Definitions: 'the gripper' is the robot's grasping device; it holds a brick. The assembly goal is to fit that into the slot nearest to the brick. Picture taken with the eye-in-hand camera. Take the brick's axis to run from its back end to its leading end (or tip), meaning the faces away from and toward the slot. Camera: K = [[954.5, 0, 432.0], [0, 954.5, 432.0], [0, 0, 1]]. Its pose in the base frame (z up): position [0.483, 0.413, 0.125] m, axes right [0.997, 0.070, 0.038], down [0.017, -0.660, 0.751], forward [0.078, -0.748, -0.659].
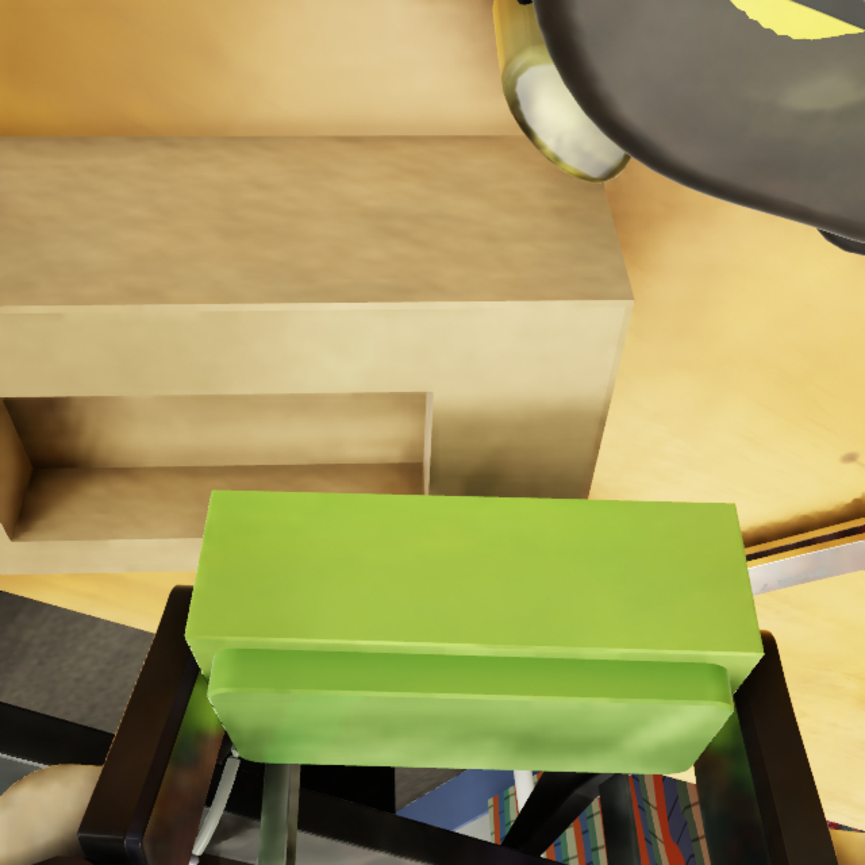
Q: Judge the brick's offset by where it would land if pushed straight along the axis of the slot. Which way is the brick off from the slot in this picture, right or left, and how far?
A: Right, 37 mm
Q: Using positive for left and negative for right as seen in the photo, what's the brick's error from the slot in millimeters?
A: -37 mm
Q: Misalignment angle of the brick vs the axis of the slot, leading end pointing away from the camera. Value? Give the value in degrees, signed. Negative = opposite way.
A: -6.1
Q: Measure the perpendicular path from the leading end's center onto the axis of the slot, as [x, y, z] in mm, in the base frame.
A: [-36.6, -1.9, 0.0]
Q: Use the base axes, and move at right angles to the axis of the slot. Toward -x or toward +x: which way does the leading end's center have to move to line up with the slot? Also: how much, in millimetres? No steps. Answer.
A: 37 mm -x
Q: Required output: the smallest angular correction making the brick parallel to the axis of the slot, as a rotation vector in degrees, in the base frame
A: [-6, 4, 0]
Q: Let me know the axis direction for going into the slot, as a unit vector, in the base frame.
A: [0.00, 0.00, -1.00]
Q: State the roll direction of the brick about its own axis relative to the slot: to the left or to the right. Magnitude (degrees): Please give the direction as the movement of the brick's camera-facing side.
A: 1.0° left
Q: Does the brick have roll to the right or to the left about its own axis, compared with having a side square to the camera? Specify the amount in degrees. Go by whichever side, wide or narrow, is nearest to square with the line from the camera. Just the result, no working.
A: 1.5° right
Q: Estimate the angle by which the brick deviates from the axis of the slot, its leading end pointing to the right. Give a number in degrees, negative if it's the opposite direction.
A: 3.4
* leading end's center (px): (467, 557)
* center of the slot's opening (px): (205, 472)
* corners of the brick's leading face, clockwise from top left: (208, 487), (735, 502), (679, 614), (248, 601)
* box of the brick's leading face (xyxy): [208, 487, 735, 614]
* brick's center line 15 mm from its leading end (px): (465, 663)
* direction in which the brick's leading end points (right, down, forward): [0.03, -0.81, 0.58]
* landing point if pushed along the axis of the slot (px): (460, 468)
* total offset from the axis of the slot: 37 mm
